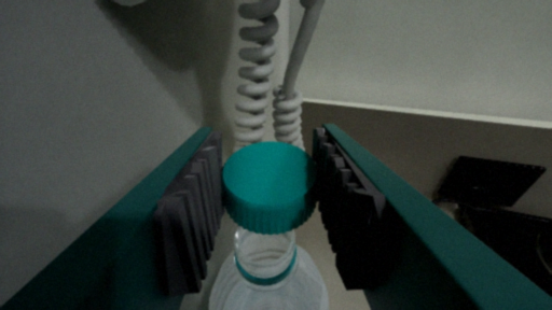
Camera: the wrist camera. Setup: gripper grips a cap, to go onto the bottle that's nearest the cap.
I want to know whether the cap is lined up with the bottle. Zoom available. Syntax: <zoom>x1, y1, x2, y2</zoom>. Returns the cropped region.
<zoom>160, 80, 390, 310</zoom>
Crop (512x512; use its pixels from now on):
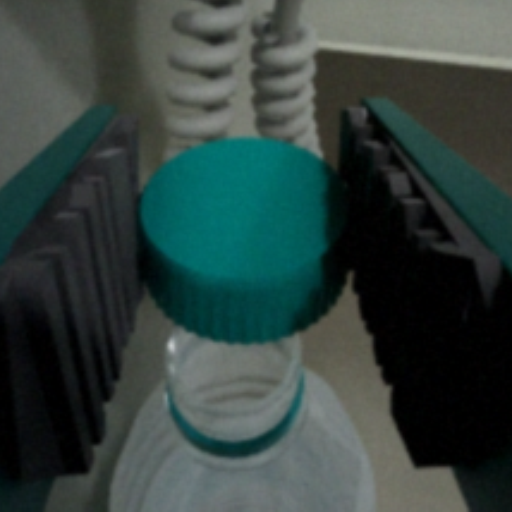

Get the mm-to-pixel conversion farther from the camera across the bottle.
4.3

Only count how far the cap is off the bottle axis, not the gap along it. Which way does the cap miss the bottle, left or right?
right

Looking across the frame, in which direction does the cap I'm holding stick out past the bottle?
To the right.

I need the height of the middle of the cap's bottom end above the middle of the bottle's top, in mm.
33.3 mm

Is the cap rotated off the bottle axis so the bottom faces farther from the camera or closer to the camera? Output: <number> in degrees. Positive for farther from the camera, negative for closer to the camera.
1

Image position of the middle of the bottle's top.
(233, 347)

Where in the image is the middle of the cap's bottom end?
(246, 253)

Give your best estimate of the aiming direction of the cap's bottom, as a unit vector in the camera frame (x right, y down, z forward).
[0.00, 0.78, 0.62]

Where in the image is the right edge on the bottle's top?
(300, 341)

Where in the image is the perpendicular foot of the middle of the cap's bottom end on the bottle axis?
(224, 230)

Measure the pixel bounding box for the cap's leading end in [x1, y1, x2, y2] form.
[143, 187, 349, 345]

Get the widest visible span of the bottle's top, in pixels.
138 px

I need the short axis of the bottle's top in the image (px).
122 px

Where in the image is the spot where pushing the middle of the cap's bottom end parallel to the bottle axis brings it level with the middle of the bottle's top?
(251, 370)

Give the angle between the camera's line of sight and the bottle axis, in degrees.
33 degrees

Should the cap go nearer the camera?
No

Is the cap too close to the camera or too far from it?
Too close
